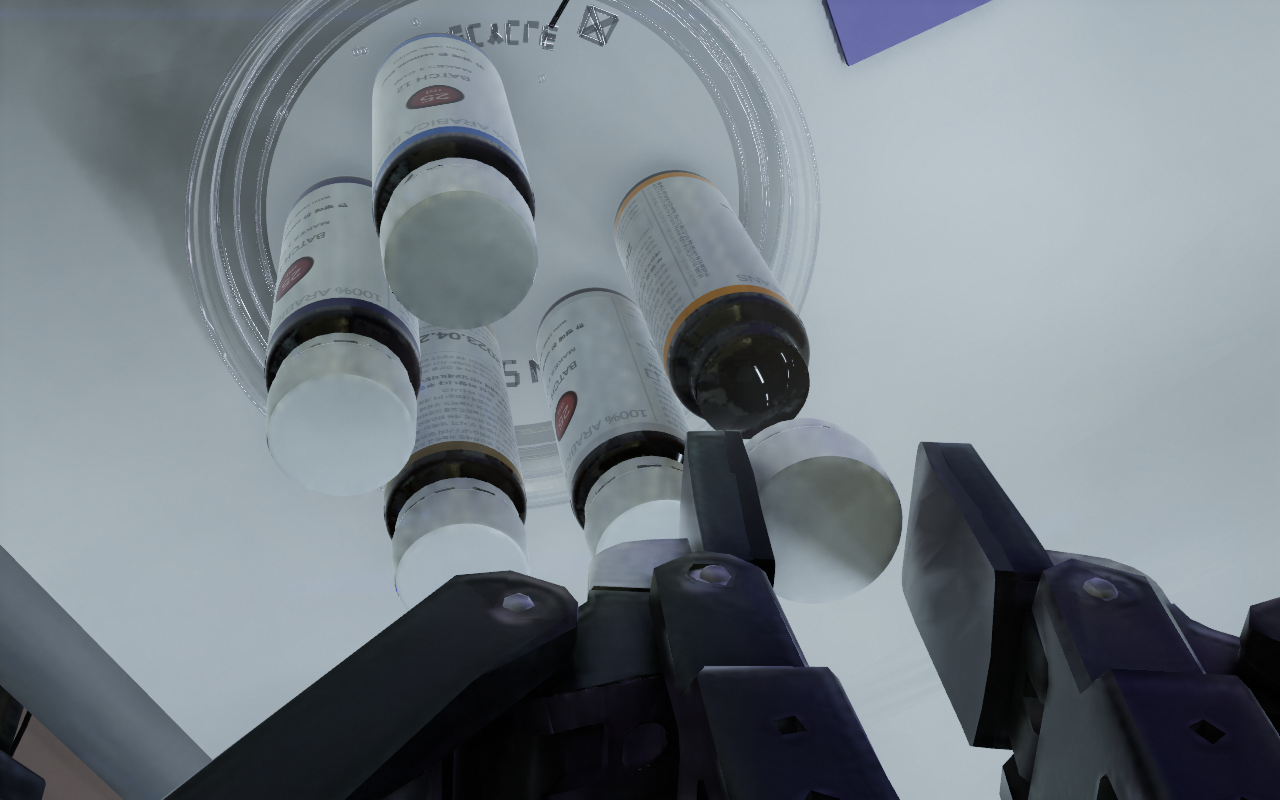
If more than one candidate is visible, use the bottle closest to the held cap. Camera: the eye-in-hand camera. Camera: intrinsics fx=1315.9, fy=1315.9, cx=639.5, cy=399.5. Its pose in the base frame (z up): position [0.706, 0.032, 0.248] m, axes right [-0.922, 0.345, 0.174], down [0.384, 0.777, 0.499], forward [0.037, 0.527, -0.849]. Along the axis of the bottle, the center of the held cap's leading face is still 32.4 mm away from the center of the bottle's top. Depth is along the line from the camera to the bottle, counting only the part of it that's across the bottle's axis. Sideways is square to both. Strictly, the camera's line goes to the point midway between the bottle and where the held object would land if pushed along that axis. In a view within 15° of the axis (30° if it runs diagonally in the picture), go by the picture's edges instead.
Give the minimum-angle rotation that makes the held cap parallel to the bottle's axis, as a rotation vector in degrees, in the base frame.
[-10, 0, 0]

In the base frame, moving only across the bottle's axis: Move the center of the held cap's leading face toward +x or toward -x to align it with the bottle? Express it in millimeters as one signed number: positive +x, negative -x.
-0.9

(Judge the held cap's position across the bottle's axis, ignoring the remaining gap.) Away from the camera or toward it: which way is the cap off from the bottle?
toward

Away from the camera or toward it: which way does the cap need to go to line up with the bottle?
away

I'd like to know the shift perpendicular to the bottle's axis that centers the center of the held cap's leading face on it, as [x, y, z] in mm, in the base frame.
[-0.9, 3.8, 0.0]

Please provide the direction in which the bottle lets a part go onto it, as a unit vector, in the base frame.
[0.00, 0.00, -1.00]

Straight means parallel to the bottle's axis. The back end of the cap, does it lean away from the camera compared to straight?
No
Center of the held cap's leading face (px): (798, 487)
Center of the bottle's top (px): (754, 390)
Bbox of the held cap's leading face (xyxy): [723, 417, 872, 555]
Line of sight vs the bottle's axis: 33 deg
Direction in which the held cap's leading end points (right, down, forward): [-0.11, -0.35, 0.93]
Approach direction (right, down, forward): [-0.17, -0.50, 0.85]
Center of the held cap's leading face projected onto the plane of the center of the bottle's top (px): (741, 373)
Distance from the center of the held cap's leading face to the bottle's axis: 3.9 mm
